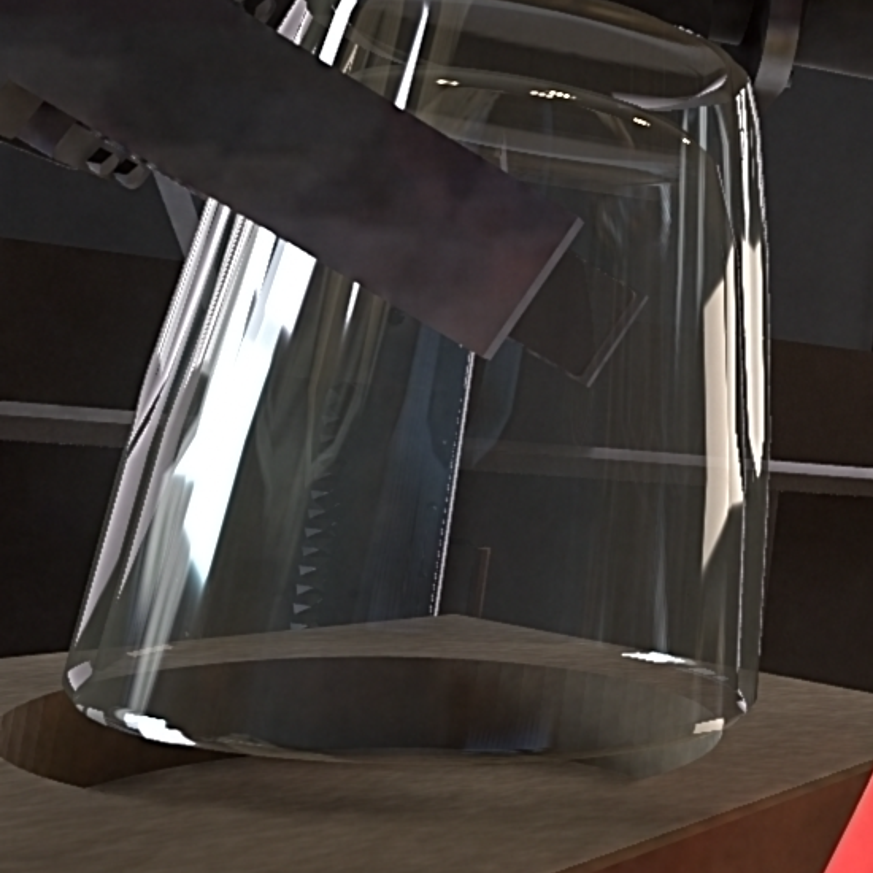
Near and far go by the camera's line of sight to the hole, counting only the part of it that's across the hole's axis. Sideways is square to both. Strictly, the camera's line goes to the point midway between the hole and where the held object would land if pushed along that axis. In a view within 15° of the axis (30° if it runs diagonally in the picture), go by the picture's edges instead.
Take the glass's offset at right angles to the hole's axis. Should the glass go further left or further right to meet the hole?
left

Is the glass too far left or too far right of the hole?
right

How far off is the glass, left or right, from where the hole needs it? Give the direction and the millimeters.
4.6 mm right
